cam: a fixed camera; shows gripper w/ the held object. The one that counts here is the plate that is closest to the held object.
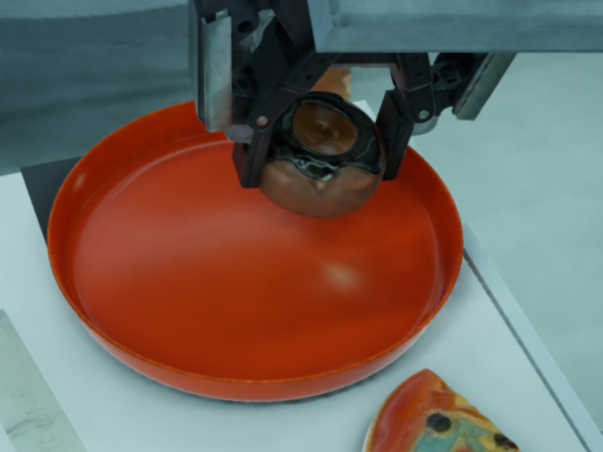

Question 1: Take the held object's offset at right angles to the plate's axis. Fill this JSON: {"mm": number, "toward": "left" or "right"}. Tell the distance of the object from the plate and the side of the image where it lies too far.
{"mm": 22.7, "toward": "right"}

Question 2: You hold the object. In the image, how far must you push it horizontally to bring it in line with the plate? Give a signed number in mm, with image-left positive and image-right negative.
+22.7 mm

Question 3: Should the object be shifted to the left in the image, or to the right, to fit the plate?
It should be shifted to the left.

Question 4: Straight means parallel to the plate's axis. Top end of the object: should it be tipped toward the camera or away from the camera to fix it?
away

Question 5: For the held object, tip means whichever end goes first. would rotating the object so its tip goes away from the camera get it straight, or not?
no

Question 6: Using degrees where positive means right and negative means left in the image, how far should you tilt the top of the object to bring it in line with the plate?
-10°

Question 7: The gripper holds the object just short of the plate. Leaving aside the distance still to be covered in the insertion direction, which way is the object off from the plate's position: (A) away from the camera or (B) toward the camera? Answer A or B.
A

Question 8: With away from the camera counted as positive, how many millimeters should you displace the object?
-13.8 mm

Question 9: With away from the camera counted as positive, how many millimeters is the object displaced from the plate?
13.8 mm
